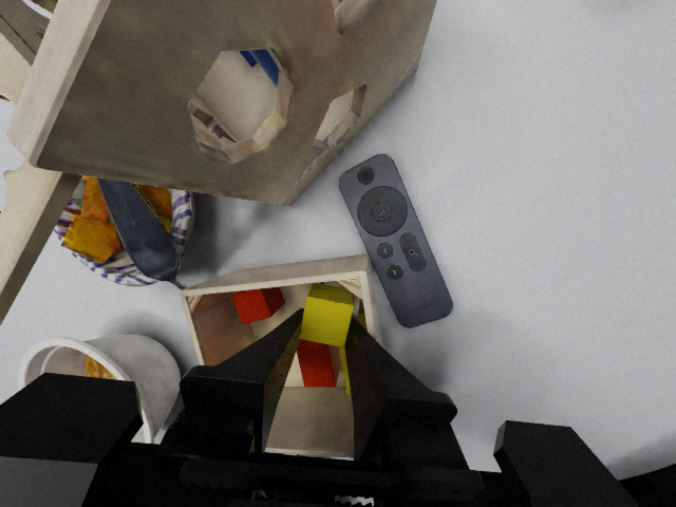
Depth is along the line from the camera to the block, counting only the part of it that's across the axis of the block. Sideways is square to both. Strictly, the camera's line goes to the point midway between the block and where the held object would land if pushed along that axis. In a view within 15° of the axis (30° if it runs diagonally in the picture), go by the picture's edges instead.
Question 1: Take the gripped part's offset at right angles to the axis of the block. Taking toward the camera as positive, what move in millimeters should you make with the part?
4.4 mm

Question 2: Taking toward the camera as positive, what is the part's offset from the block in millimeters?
-4.4 mm

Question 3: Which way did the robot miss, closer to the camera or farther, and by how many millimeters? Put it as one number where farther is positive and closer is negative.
+4.4 mm

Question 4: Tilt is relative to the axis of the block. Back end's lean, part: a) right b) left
a

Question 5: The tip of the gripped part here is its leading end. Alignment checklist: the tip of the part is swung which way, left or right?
left

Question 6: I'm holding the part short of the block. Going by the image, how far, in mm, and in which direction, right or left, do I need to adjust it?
6.8 mm, right

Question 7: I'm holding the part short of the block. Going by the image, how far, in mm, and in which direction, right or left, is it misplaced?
6.8 mm, left
